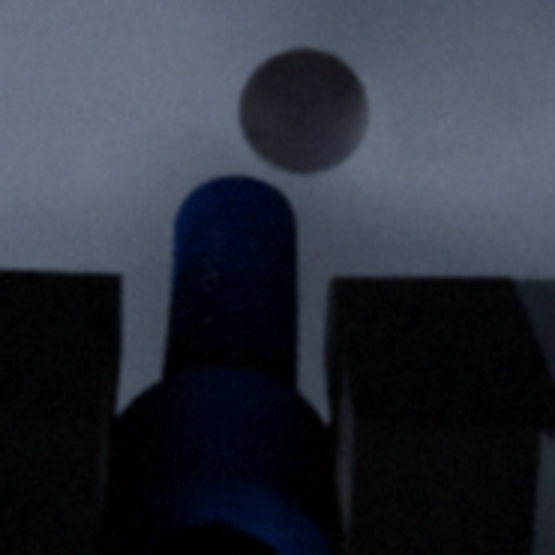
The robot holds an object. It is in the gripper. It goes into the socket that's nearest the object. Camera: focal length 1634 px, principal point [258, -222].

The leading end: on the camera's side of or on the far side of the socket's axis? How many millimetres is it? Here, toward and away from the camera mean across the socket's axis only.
Far side, 3.9 mm
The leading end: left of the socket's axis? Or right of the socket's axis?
Left
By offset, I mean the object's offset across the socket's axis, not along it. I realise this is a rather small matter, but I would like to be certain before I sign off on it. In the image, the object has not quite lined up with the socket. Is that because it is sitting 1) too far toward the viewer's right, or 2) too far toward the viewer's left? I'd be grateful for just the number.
2
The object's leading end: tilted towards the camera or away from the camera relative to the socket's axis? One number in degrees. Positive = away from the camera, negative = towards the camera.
-14
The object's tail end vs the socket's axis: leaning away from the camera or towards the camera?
Away
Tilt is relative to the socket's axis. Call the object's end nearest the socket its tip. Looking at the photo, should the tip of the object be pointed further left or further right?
It should be pointed further right.
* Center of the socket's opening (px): [304, 111]
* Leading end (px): [236, 220]
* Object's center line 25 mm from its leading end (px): [218, 527]
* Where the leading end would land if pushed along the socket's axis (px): [244, 159]
